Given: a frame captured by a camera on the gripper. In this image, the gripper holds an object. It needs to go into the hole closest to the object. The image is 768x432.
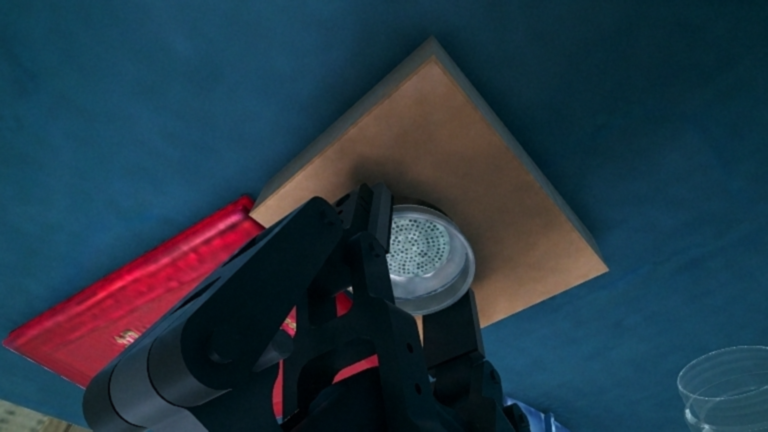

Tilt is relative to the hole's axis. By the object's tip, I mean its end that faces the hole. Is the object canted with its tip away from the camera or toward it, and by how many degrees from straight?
Tip away from the camera, 4.5°
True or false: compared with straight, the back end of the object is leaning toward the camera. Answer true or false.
true
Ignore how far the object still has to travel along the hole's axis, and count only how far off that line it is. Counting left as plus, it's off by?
-4.1 mm
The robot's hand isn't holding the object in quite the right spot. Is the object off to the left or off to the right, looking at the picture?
It's off to the right.
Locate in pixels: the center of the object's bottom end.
(408, 245)
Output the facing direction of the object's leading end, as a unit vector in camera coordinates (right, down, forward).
[0.07, -0.55, 0.83]
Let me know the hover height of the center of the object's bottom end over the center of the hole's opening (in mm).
2.0 mm
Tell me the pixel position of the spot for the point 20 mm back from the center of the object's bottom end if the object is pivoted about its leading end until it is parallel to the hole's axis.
(406, 280)
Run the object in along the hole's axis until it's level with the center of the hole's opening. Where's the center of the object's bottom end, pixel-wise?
(408, 242)
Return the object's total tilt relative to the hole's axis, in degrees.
4.5 deg
